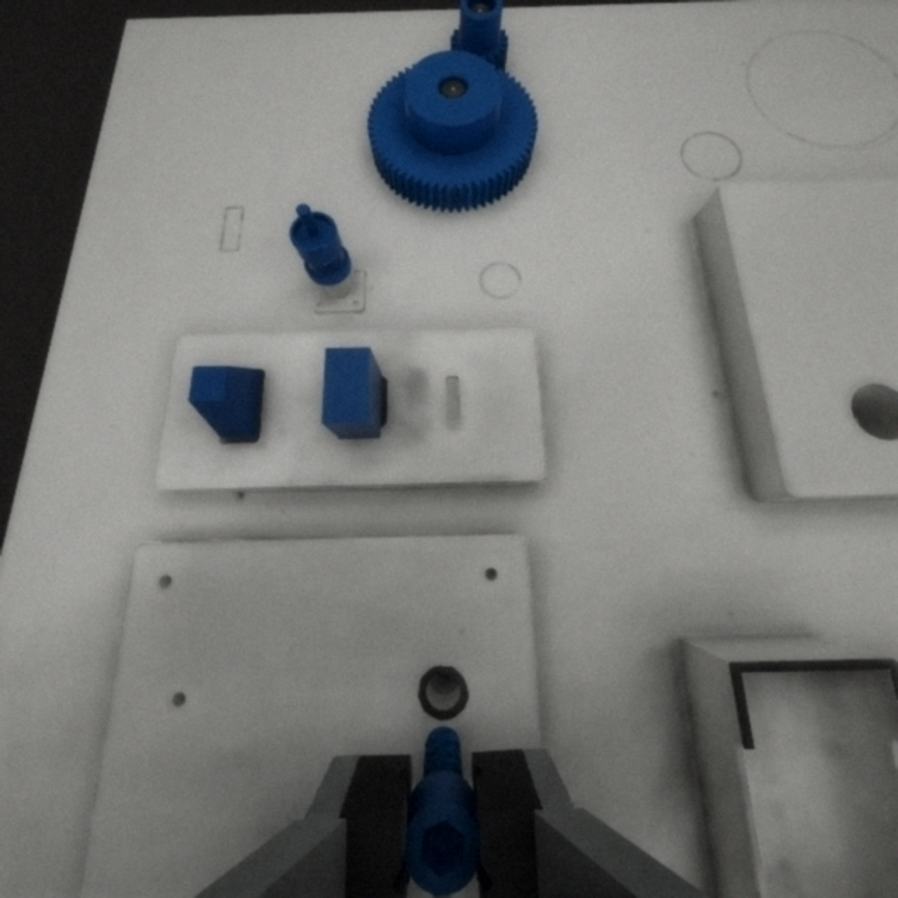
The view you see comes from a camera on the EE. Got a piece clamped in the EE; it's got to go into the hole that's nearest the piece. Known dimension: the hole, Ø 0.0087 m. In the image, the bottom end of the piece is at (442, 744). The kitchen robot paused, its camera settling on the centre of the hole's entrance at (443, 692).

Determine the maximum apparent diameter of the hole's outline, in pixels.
38 px
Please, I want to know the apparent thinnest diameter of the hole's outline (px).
34 px
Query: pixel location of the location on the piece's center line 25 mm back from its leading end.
(442, 831)
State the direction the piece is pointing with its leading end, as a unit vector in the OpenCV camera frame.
[-0.01, 0.21, 0.98]
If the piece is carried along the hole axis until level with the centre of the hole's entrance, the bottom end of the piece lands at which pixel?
(443, 730)
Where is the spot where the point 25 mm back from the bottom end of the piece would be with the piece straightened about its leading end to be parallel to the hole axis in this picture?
(439, 830)
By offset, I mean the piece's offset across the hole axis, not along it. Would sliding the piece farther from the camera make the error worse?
Yes
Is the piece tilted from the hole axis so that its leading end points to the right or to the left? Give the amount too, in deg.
Left, 1.2°
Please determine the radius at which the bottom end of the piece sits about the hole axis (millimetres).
8.5 mm
